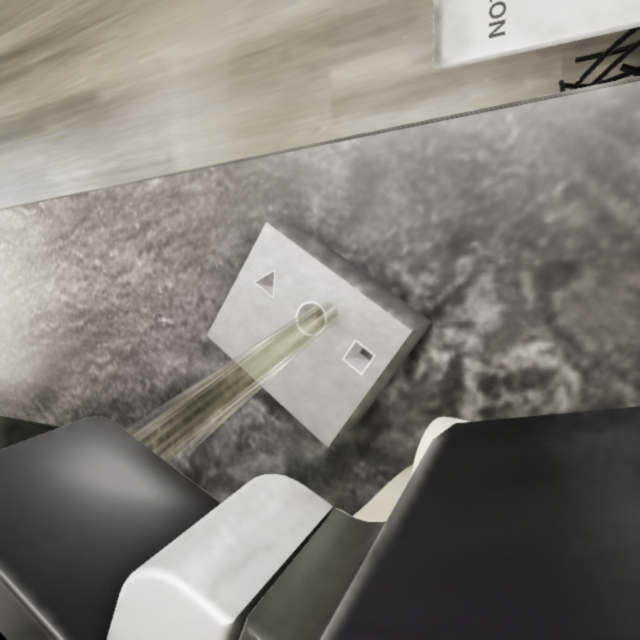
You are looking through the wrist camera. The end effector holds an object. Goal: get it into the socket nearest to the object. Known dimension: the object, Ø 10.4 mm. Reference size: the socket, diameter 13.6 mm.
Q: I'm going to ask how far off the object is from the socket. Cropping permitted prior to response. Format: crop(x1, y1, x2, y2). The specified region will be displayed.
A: crop(290, 260, 400, 370)
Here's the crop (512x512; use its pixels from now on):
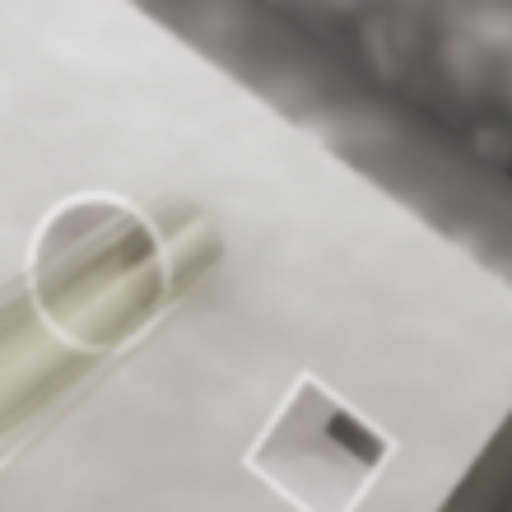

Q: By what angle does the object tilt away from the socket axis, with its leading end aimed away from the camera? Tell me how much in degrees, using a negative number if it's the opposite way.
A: 9

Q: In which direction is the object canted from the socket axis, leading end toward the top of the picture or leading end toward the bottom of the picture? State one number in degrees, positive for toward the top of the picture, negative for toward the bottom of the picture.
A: 9

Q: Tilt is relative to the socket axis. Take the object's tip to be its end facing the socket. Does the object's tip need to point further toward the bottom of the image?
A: Yes

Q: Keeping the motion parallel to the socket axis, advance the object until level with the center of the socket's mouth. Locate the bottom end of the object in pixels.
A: [175, 244]

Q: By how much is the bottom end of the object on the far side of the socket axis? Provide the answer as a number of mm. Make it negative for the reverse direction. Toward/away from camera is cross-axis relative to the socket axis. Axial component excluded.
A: -8.6

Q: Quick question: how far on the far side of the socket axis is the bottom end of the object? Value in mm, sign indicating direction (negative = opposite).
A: -8.6

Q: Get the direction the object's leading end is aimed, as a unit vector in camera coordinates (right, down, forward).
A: [0.28, -0.22, 0.93]

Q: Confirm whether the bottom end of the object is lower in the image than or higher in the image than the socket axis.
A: Higher

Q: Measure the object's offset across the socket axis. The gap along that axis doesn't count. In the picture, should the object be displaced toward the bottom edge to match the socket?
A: Yes

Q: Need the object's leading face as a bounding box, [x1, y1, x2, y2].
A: [114, 190, 223, 301]

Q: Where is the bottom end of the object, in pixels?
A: [168, 245]

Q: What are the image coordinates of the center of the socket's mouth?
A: [97, 273]

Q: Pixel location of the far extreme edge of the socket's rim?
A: [35, 284]

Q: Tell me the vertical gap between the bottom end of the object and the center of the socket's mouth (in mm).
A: 1.5
